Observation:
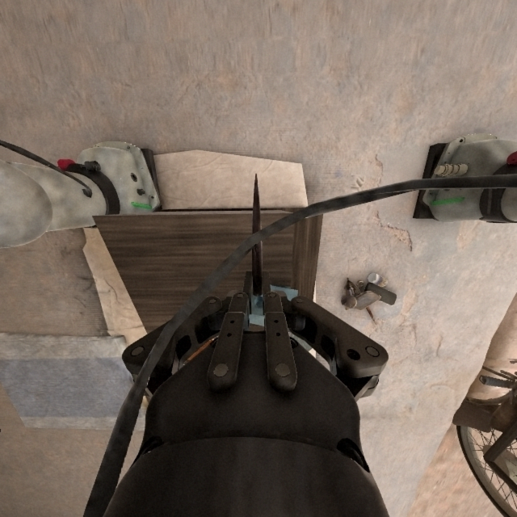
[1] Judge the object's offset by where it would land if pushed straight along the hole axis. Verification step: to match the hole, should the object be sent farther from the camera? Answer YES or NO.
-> YES
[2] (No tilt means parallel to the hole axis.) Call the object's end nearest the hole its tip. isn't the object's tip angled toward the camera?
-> yes
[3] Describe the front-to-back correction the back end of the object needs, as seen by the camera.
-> Leaning toward the camera
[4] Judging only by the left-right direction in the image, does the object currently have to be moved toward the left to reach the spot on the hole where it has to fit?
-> No
